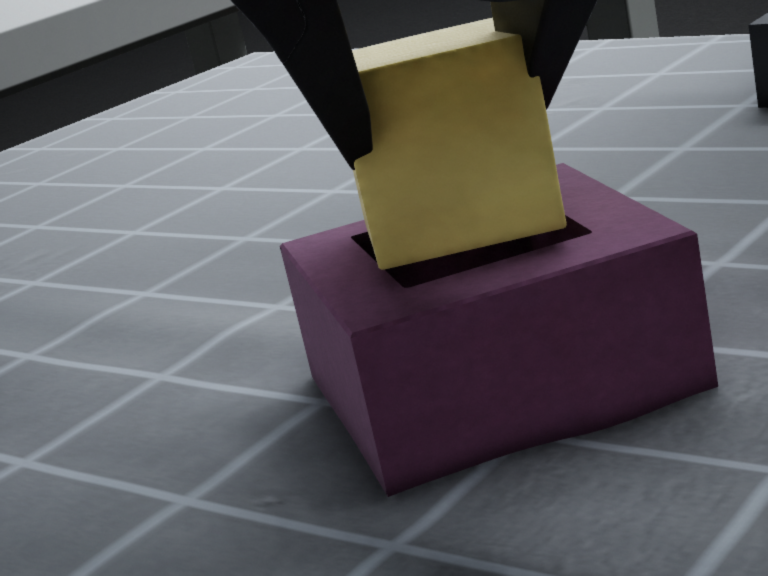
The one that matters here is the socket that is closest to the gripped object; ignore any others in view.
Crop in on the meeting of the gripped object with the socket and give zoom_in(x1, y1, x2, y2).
zoom_in(230, 0, 690, 460)
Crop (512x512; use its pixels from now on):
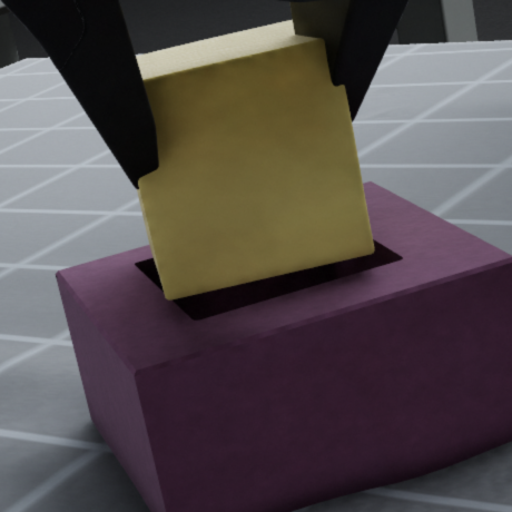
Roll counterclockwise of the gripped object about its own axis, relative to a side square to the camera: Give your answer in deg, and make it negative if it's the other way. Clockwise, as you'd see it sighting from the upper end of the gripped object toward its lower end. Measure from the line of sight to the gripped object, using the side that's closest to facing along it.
4
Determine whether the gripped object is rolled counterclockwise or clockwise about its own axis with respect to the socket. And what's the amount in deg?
11 degrees clockwise
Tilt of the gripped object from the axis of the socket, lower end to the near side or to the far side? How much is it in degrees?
3 degrees to the near side
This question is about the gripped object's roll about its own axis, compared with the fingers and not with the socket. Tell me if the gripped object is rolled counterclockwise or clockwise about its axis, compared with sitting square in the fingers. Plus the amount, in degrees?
9 degrees clockwise
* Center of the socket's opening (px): [262, 261]
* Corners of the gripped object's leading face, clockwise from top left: [151, 249], [339, 206], [376, 254], [162, 303]
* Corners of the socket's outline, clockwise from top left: [133, 263], [323, 208], [405, 258], [191, 322]
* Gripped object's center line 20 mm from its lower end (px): [232, 136]
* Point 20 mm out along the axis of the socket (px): [239, 147]
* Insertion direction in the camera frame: [0.21, 0.92, 0.34]
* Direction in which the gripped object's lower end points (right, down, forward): [0.21, 0.93, 0.29]
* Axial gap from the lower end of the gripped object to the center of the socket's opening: 0.20 cm
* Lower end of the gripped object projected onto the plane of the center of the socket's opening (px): [258, 262]
